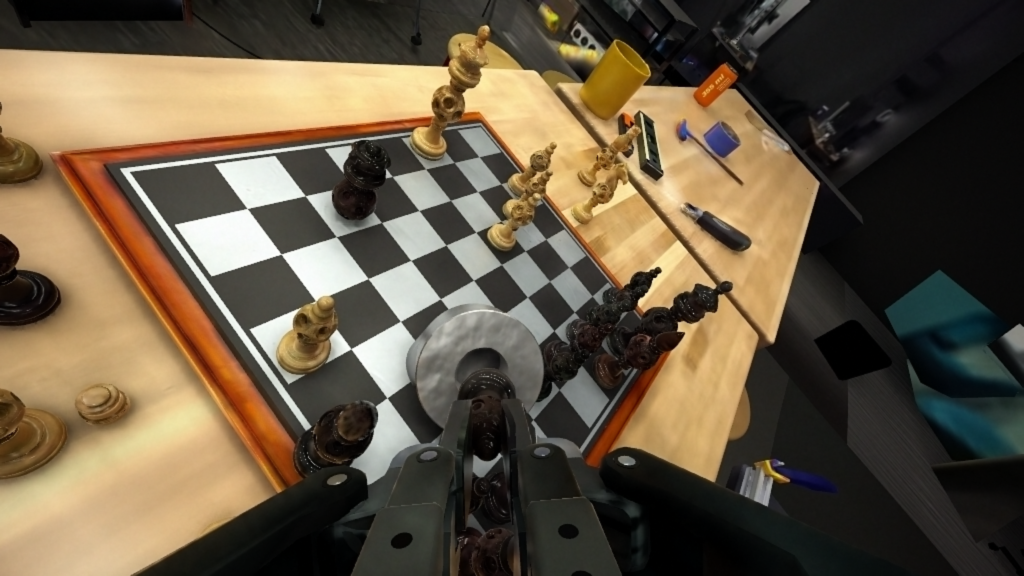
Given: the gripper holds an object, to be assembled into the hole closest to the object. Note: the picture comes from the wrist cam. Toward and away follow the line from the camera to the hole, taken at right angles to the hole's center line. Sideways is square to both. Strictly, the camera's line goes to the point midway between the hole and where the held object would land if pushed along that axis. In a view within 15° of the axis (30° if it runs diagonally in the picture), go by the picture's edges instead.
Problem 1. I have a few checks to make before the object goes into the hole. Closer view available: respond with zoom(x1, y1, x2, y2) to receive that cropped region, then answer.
zoom(390, 300, 630, 540)
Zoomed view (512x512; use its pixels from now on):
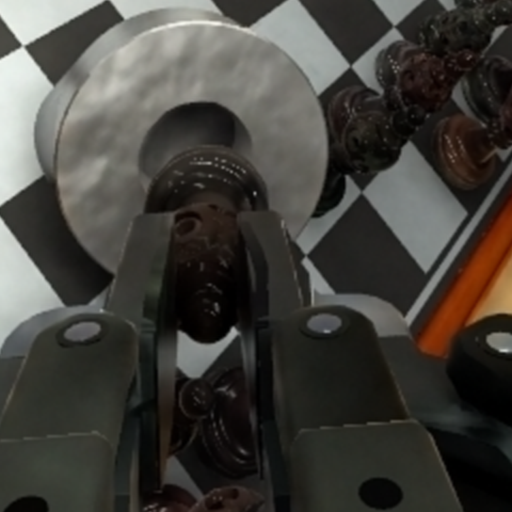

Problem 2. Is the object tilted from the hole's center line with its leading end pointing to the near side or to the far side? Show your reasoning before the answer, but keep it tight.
Leading end at [207, 206]
50 mm back along its center line: [208, 280]
If it were straight, that would be at [255, 304]
The difference has a component of 42.6 px to the near side
At about 5.5 px/mm, that's 42.6 / 5.5 = 7.7 mm
Its rear end leans asin(7.7 / 50) = 9° that way, so its leading end points to the far side
So: far side

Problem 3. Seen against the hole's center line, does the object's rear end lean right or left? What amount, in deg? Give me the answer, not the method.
6° left

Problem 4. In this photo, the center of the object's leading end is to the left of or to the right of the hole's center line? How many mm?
3.2 mm left

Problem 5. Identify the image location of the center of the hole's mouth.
[197, 159]

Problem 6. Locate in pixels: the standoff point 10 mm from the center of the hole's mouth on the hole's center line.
[203, 170]

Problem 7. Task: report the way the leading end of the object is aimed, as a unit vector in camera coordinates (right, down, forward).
[-0.07, 0.04, 1.00]

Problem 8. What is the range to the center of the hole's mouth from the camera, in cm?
22.1 cm

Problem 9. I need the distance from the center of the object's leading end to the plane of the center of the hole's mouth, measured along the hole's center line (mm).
28.6

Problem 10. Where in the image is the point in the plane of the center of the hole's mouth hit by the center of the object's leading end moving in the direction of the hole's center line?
[189, 170]
